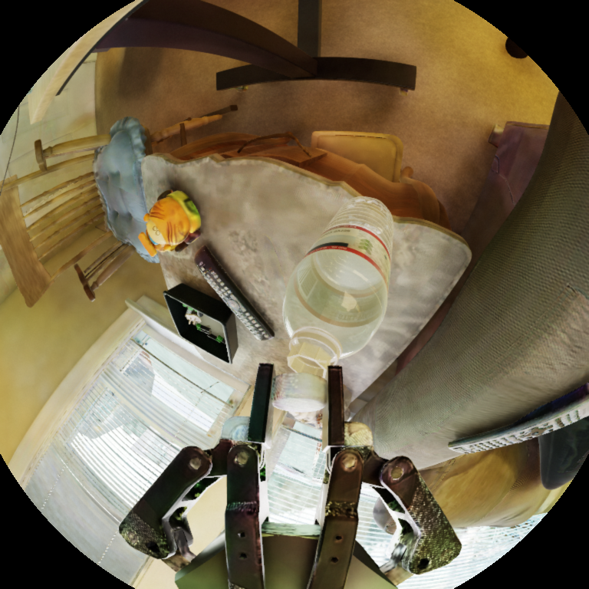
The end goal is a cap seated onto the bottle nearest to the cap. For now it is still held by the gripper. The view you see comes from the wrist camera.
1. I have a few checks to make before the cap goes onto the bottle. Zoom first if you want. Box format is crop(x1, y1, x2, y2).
crop(250, 330, 350, 430)
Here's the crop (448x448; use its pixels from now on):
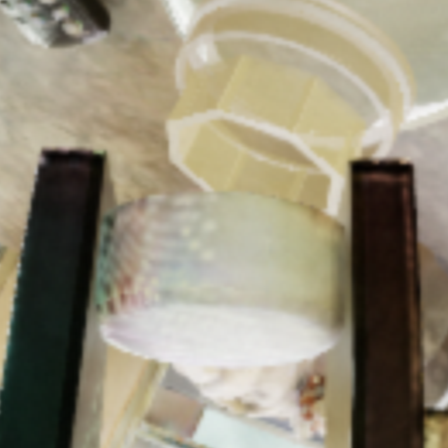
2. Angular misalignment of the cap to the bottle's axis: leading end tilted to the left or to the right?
left
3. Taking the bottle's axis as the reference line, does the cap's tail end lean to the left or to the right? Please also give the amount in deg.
right, 20 degrees
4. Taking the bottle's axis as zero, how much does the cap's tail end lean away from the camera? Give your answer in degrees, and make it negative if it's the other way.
0
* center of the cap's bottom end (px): (221, 241)
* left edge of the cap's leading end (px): (93, 227)
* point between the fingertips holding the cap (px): (223, 190)
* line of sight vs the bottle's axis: 62 degrees
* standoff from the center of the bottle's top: 9.0 mm
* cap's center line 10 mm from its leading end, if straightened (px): (183, 321)
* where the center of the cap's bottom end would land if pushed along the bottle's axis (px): (252, 174)
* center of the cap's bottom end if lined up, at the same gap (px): (221, 238)
